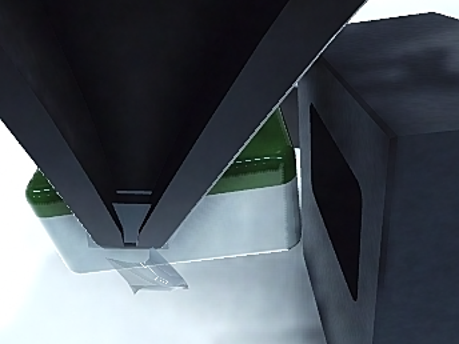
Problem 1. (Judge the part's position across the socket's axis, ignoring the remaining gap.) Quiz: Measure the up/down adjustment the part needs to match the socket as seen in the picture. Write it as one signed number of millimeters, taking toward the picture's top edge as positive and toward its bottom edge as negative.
-8.5 mm

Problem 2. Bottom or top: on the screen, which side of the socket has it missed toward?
top

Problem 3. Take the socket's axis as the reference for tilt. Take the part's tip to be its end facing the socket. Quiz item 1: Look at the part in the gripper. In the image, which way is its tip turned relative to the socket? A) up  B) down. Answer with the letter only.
A

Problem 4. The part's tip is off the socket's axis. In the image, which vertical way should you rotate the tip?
Down
